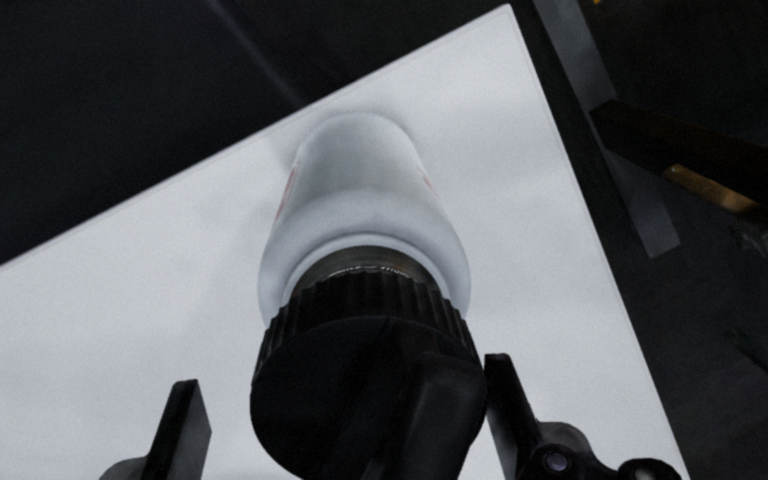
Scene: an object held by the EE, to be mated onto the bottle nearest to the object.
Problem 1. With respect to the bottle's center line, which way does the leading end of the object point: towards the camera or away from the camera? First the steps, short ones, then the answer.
Leading end at [367, 360]
30 mm back along its center line: [371, 431]
If it were straight, that would be at [371, 421]
The difference has a component of 10.6 px away from the camera
At about 2.94 px/mm, that's 10.6 / 2.94 = 3.6 mm
Its rear end leans asin(3.6 / 30) = 7° that way, so its leading end points towards the camera
=> Towards

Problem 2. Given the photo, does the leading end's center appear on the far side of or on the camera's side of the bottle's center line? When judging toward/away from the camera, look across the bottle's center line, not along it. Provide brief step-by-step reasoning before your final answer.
Leading end at [367, 360], bottle at [367, 336]
Gap along the axis ≈ 25.3 mm
Pushed straight on, it lands at [365, 321]
Its miss has a component of 15.5 px towards the camera
Scale that way ≈ 2.4 px/mm
Offset = 15.5 / 2.4 = 6.5 mm
=> Camera's side

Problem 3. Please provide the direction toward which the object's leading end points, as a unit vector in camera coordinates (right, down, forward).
[-0.06, -0.48, 0.88]

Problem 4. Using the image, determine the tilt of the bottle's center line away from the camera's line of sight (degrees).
31 deg
